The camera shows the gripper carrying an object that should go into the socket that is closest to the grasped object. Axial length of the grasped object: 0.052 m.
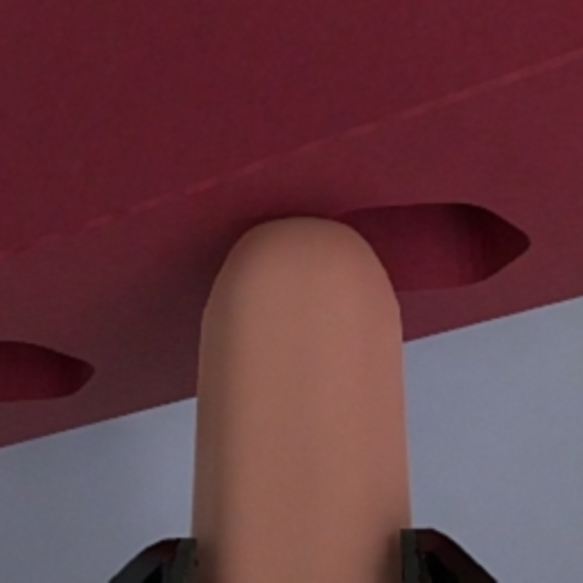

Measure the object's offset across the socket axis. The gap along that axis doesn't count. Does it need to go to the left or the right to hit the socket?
right

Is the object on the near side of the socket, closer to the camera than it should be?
Yes

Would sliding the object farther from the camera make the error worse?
No

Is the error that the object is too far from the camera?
No
